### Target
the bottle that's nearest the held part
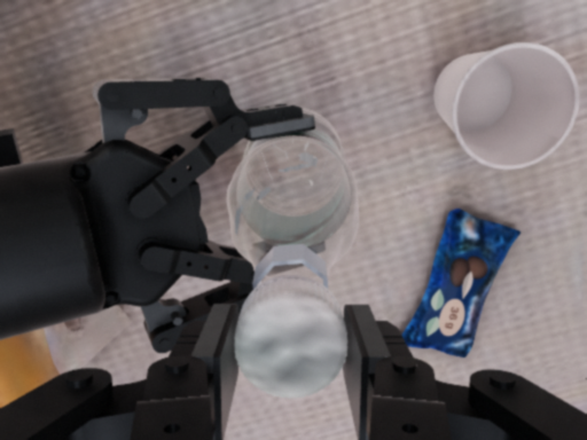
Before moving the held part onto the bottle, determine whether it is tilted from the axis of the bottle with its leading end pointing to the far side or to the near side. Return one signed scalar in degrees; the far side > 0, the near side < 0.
8.3

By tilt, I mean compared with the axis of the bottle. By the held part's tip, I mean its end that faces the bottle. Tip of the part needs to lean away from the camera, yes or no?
No

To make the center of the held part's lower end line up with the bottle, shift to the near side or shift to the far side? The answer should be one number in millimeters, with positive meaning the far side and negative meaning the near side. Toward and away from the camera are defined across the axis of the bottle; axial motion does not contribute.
-2.2

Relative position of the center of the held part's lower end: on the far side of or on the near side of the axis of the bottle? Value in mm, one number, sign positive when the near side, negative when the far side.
-2.2

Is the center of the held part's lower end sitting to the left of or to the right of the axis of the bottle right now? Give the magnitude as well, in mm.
Right, 0.2 mm

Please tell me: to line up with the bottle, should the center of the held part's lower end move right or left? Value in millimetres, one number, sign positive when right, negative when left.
-0.2
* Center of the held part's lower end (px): (291,324)
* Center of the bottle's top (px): (291,294)
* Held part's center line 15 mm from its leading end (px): (290,345)
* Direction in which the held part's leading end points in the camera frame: [0.00, -0.19, 0.98]
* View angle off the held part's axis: 22.1°
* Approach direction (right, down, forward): [0.01, -0.33, 0.94]
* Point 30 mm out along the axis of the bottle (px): (289,345)
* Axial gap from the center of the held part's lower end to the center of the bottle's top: 15.0 mm
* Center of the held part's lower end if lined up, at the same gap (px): (290,317)
